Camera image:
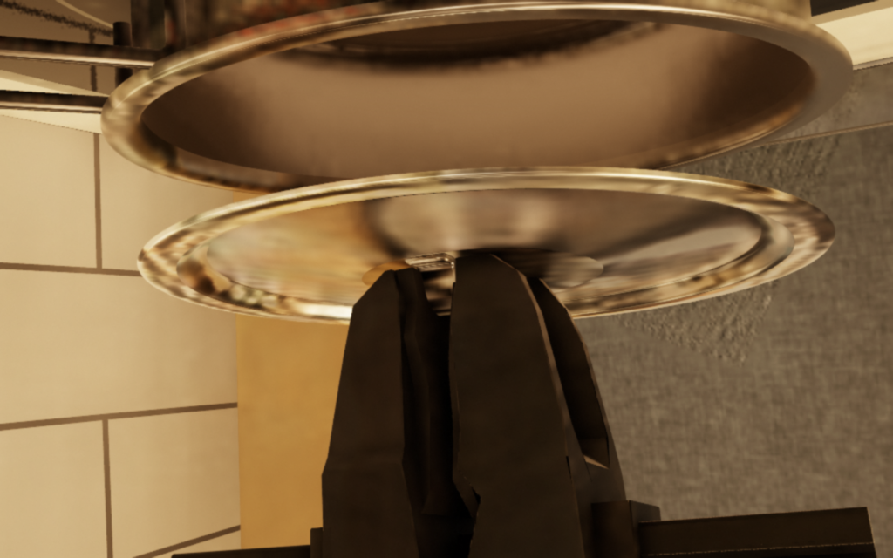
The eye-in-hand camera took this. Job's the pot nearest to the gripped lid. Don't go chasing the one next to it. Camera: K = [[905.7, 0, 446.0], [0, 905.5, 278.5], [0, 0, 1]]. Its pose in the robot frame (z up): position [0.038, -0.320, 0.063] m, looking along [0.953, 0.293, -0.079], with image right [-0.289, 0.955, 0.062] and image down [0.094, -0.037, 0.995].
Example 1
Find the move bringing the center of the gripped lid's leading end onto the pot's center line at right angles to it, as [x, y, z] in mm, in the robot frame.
[-11.7, -4.2, 0.0]
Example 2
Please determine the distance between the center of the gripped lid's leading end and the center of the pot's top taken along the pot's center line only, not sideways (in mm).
15.3 mm
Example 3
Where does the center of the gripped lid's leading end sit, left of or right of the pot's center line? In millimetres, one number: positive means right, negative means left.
0.1
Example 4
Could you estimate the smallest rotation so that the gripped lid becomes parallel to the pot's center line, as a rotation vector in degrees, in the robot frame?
[-4, 6, 0]
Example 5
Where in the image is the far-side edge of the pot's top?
[477, 198]
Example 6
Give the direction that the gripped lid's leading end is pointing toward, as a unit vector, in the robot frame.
[0.11, 0.06, -0.99]
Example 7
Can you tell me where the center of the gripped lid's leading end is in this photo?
[481, 256]
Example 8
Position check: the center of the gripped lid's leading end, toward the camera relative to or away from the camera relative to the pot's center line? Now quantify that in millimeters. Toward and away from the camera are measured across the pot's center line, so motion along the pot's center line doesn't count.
Away, 12.4 mm
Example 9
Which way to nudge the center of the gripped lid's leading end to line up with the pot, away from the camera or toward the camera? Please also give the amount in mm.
Toward, 12.4 mm
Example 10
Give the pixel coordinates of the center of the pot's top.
[473, 140]
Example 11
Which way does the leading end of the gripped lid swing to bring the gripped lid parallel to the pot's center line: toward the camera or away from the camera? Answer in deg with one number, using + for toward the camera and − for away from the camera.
7.3
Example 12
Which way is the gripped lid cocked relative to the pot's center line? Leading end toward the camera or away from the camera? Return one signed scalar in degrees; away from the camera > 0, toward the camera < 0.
7.3
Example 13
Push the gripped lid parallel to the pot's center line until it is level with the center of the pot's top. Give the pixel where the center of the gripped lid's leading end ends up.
[475, 158]
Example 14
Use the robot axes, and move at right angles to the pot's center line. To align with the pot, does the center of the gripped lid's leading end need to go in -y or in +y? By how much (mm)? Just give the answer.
-y, 4.2 mm
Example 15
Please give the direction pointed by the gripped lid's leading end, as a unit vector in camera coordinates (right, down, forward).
[-0.03, -0.98, 0.20]
